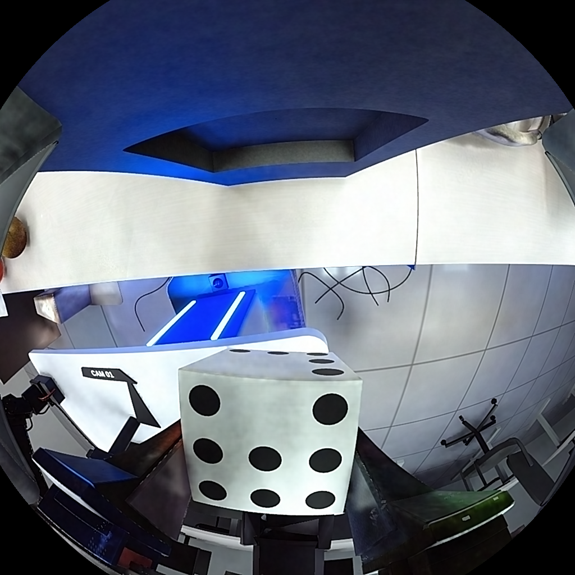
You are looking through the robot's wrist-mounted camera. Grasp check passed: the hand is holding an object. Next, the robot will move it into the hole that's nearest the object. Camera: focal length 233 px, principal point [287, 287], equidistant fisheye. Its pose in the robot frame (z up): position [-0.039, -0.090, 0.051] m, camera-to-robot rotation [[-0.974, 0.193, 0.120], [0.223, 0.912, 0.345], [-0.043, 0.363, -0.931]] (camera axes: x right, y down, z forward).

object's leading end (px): [274, 359]
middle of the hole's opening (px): [278, 148]
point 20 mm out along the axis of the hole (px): [283, 211]
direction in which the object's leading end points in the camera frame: [0.03, -0.99, 0.13]
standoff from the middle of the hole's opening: 77.7 mm
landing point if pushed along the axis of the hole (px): [252, 152]
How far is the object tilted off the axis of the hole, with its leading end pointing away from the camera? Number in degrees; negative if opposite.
28
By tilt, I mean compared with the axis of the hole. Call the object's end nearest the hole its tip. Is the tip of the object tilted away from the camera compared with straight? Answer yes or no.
yes
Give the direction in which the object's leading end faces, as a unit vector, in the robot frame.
[-0.21, -0.85, -0.48]
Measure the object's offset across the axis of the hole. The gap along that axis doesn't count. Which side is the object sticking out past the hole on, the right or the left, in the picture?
left
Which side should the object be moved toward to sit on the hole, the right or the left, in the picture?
right
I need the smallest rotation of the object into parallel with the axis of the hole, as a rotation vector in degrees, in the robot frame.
[-28, 4, 4]
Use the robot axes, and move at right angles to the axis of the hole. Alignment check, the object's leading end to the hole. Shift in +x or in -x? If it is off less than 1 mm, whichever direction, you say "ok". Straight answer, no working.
-x
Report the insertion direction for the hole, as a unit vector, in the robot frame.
[-0.15, -0.99, 0.00]
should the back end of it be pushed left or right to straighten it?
right
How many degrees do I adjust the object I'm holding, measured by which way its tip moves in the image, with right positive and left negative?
-8°
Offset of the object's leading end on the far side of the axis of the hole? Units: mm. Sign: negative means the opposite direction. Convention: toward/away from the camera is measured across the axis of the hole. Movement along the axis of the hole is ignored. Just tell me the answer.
3.2
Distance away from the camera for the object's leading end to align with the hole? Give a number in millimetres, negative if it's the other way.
-3.2
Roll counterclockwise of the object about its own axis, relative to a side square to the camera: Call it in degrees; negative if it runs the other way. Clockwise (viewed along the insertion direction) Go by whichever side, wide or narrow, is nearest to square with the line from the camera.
5
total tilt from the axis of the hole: 29 degrees
